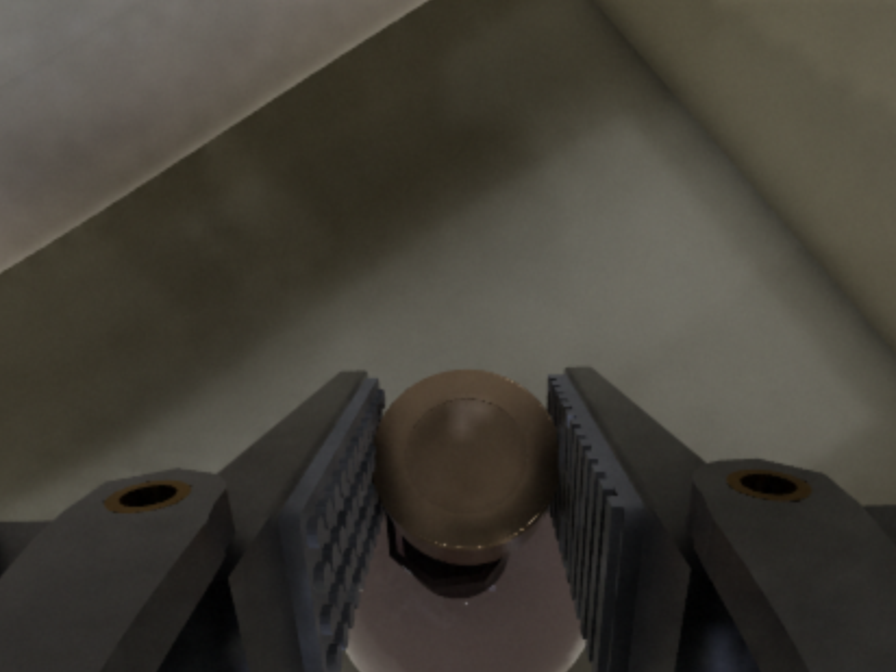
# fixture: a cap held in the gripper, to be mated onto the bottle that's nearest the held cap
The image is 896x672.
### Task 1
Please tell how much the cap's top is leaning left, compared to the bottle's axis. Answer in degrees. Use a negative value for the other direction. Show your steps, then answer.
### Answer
Lower end at x=468, y=482
10 mm back along its center line: x=467, y=464
If it were straight, that would be at x=465, y=465
The difference has a component of 1.3 px right
At about 6.32 px/mm, that's 1.3 / 6.32 = 0.2 mm
Its top leans asin(0.2 / 10) = 1° that way, so its lower end points left
Final answer: -1

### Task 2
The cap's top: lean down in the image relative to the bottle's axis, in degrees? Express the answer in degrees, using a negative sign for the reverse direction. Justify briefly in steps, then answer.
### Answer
Lower end at x=468, y=482
10 mm back along its center line: x=467, y=464
If it were straight, that would be at x=465, y=465
The difference has a component of 0.9 px up in the image
At about 6.05 px/mm, that's 0.9 / 6.05 = 0.1 mm
Its top leans asin(0.1 / 10) = 1° that way, so its lower end points down in the image
Final answer: -1

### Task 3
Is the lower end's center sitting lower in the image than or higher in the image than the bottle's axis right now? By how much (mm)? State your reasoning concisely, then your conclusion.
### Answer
Lower end at x=468, y=482, bottle at x=450, y=521
Gap along the axis ≈ 1.9 mm
Pushed straight on, it lands at x=468, y=485
Its miss has a component of 36.1 px up in the image
Scale that way ≈ 5.52 px/mm
Offset = 36.1 / 5.52 = 6.5 mm
Final answer: 6.5 mm higher

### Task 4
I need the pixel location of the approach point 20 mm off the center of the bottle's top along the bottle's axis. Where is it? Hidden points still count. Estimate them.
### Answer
x=440, y=492

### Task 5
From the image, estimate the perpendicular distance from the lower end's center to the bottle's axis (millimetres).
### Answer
7.3
